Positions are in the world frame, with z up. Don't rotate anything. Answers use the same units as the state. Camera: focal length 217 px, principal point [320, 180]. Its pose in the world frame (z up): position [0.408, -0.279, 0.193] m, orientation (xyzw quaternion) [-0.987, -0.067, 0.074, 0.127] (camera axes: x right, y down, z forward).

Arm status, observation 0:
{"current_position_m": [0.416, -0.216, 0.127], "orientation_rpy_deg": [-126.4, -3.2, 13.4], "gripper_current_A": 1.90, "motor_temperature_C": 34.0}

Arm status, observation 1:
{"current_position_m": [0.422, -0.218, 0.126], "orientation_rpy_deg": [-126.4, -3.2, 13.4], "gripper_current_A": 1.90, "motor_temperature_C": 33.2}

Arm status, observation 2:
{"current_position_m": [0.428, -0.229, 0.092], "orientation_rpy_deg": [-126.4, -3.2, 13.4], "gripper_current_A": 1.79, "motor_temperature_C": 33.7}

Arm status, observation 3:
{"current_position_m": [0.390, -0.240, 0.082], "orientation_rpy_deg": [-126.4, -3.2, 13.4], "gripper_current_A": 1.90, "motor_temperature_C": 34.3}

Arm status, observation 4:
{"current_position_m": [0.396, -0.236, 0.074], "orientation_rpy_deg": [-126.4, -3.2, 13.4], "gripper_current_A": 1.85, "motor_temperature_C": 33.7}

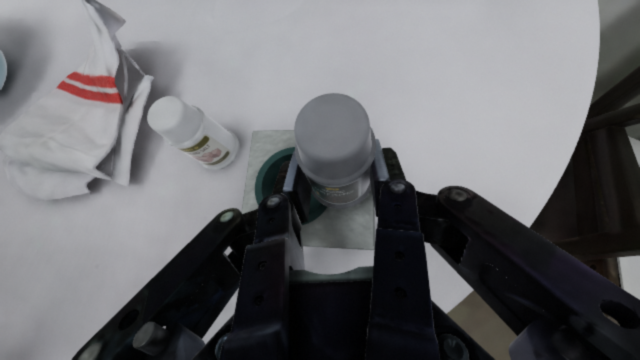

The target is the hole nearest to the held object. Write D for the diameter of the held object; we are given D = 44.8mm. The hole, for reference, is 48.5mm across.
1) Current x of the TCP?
0.396

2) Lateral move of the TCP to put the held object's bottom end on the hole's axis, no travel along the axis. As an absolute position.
[0.363, -0.245, 0.074]

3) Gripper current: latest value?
1.85 A

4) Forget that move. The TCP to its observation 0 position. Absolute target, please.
[0.416, -0.216, 0.127]

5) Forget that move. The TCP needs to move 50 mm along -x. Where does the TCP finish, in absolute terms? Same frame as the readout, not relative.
[0.346, -0.236, 0.074]
